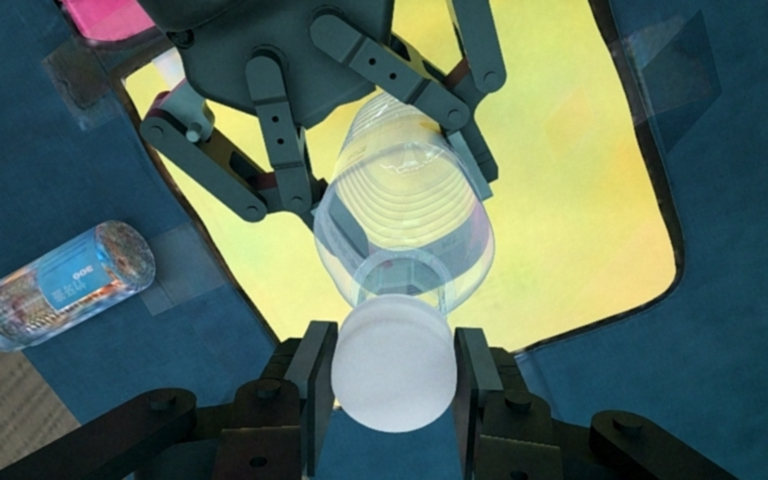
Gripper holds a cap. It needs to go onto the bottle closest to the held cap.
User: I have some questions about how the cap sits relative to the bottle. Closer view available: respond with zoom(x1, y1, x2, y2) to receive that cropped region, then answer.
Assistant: zoom(300, 240, 470, 410)
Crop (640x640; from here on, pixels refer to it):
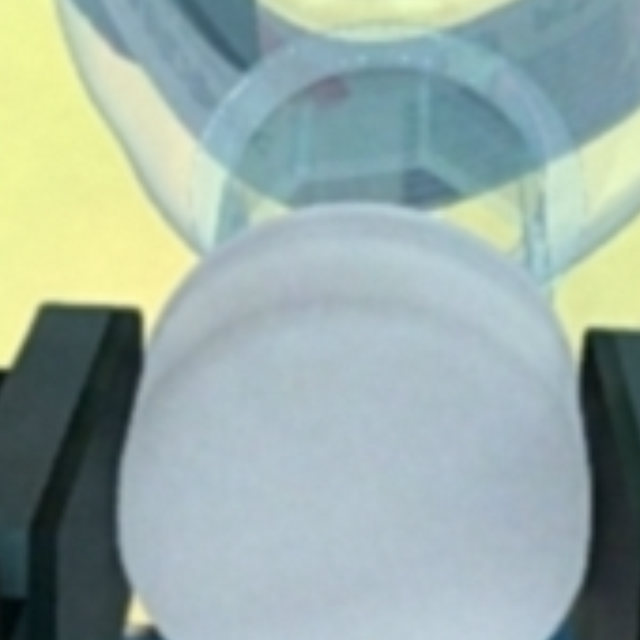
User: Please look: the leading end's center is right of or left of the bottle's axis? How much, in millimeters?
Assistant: 1.6 mm left
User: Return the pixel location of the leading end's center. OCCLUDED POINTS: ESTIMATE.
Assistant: (358, 402)
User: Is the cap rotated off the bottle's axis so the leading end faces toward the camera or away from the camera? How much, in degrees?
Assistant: 4 degrees away
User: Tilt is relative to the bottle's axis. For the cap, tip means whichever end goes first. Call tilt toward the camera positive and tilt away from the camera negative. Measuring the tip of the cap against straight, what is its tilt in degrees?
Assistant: -4°
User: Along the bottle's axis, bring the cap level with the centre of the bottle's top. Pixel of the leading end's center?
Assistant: (361, 351)
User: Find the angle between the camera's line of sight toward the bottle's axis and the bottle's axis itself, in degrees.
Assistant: 31
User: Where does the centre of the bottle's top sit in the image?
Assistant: (385, 304)
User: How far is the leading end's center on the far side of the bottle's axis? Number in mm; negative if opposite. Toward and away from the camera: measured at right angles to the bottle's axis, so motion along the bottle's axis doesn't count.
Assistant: +4.2
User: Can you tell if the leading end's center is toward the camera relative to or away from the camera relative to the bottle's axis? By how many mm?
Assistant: 4.2 mm away
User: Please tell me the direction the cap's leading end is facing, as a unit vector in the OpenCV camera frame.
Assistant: [0.04, -0.33, 0.94]
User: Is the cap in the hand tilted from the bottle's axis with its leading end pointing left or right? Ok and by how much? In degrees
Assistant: 0 degrees
